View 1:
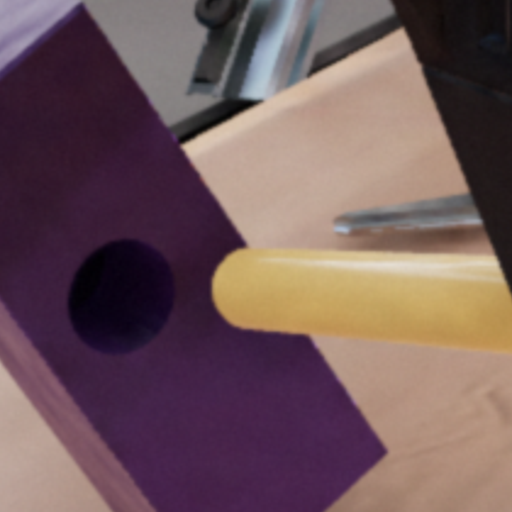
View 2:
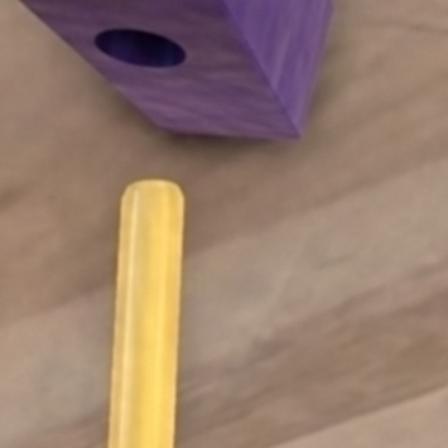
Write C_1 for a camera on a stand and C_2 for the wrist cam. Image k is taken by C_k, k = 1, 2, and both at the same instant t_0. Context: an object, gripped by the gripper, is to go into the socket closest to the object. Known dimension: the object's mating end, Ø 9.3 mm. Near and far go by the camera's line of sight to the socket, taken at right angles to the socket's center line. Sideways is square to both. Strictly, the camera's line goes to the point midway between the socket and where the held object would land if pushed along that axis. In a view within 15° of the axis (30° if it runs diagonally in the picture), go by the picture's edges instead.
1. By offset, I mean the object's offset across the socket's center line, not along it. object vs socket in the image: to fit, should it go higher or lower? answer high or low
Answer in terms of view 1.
low
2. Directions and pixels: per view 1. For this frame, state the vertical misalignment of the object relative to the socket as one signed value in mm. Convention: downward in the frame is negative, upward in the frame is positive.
+7.0 mm
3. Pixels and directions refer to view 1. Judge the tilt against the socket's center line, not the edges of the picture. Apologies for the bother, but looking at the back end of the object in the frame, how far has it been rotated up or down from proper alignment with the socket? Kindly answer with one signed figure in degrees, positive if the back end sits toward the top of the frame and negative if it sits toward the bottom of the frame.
+13°
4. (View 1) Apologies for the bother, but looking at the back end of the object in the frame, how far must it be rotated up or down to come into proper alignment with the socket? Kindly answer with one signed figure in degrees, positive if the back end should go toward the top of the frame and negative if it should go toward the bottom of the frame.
-13°
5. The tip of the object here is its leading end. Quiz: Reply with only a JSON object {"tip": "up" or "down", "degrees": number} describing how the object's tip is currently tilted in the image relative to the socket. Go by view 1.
{"tip": "down", "degrees": 13}
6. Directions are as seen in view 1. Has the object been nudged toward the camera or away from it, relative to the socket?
Away from it
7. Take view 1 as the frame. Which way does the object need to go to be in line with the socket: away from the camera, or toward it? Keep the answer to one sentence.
It needs to go toward the camera.
